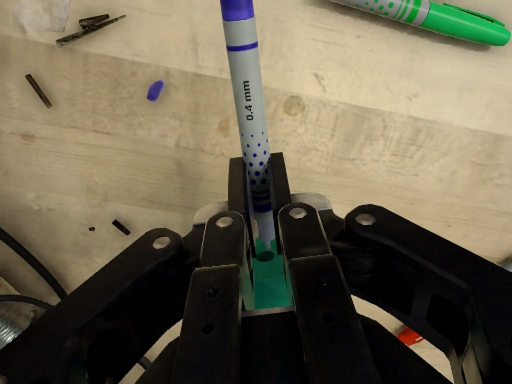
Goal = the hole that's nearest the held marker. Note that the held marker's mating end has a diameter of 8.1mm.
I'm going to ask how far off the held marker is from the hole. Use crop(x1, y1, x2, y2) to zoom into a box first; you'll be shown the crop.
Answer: crop(220, 190, 320, 290)
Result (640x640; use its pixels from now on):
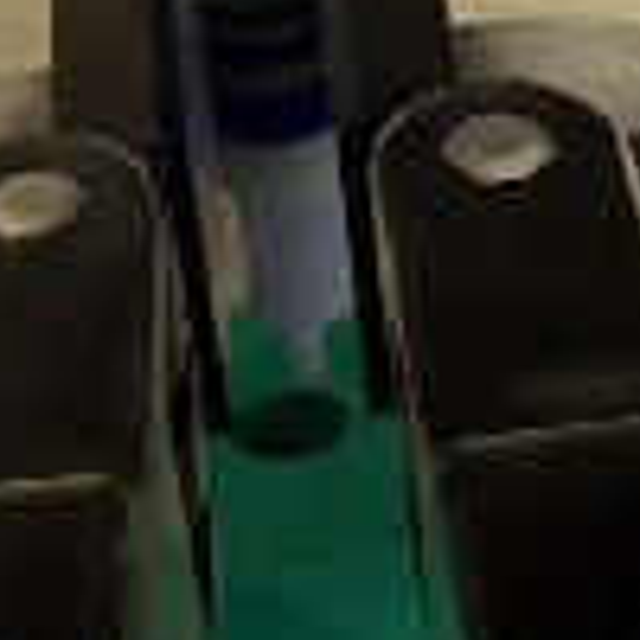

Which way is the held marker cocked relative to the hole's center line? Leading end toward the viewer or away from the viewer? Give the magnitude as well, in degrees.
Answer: away, 8 degrees

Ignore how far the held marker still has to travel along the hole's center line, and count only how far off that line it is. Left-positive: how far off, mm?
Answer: -2.0 mm

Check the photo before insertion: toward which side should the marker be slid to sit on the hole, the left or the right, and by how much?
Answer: The left, 2.0 mm

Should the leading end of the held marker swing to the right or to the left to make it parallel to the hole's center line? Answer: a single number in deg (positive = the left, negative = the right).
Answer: 1

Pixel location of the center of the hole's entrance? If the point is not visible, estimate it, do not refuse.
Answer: (288, 423)

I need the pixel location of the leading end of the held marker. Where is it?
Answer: (311, 378)

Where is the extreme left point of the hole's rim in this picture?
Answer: (228, 429)

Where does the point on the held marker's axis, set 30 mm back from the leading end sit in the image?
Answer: (268, 42)

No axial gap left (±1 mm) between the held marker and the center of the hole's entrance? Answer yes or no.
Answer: no

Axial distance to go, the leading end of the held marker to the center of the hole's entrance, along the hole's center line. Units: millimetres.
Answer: 3.7 mm

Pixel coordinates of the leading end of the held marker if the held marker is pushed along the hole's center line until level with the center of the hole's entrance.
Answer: (315, 421)

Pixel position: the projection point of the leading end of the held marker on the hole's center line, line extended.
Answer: (284, 381)

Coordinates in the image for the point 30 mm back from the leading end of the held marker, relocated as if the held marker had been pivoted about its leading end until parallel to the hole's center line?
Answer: (273, 9)
